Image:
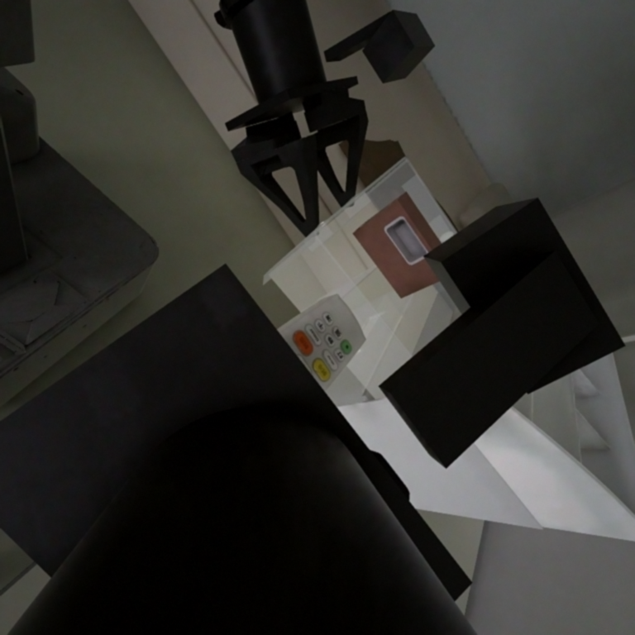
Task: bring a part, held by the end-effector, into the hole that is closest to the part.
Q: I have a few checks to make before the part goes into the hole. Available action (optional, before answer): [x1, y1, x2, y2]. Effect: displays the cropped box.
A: [220, 160, 470, 410]
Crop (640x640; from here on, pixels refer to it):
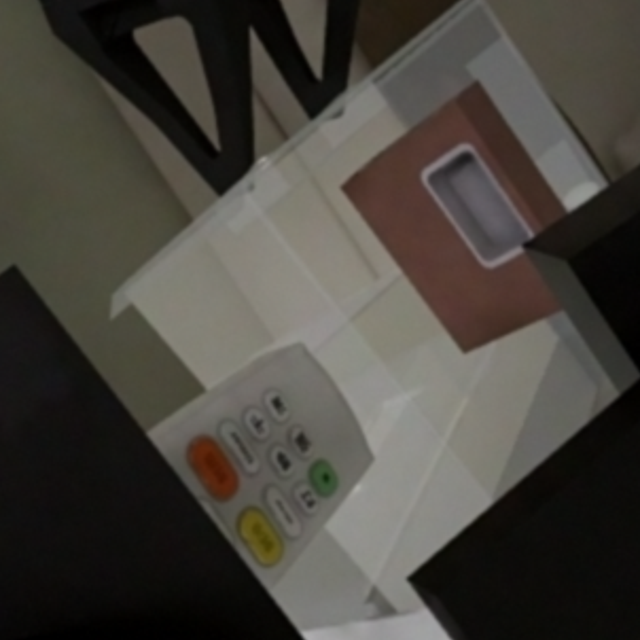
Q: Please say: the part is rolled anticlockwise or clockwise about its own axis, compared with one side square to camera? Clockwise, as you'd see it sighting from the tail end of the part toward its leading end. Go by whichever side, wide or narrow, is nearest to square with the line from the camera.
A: Clockwise
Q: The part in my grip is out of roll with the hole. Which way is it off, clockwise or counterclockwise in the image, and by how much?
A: Clockwise, by 5.1°.
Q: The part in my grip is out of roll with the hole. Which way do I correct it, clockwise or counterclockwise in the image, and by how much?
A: Counterclockwise, by 5.1°.
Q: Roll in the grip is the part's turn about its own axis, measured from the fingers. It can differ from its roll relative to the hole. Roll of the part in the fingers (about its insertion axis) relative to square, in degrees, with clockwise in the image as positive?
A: 6.4°
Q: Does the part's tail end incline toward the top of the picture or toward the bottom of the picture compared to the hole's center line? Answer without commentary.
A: Down
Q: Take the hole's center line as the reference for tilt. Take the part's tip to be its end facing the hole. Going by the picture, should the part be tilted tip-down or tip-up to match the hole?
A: tip-down
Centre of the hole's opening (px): x=477, y=208
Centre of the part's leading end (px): x=325, y=400
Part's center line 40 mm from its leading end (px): x=226, y=493
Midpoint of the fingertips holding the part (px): x=85, y=623
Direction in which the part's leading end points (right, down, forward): [0.65, -0.56, 0.51]
